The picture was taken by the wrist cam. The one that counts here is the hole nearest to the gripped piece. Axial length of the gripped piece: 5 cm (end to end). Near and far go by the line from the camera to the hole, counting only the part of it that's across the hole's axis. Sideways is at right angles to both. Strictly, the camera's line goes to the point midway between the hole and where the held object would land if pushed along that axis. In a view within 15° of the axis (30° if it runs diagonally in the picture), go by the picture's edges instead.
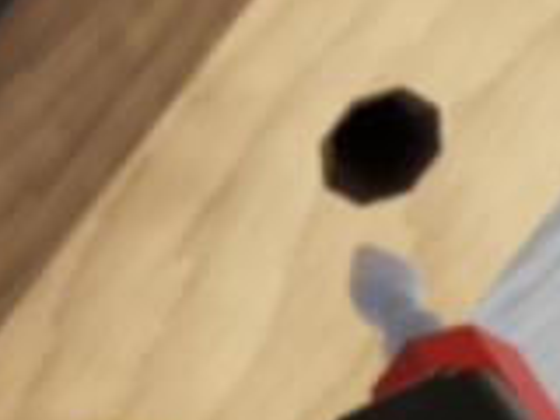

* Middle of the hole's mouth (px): (381, 147)
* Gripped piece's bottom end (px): (363, 253)
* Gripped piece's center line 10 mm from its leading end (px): (410, 332)
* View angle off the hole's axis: 39.8 deg
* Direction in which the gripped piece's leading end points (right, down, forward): [-0.31, -0.36, 0.88]
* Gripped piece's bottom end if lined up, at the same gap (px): (460, 249)
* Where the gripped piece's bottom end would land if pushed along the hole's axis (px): (288, 149)
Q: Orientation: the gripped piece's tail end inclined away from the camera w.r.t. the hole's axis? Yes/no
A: No
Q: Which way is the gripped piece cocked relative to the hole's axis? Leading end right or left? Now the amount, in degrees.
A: 2.5 deg right
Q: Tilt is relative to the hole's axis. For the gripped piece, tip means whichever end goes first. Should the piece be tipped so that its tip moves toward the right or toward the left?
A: Its tip should move toward the left.
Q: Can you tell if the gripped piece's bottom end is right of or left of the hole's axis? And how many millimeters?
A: 5.1 mm left
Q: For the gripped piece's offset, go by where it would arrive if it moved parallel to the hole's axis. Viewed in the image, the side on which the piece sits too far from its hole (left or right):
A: Left
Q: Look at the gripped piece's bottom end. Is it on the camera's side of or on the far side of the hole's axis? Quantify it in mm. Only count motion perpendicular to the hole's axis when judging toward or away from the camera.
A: 4.7 mm to the camera's side
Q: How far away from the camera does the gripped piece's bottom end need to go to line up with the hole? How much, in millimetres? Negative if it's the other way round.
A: 4.7
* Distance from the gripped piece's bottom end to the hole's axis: 7.0 mm
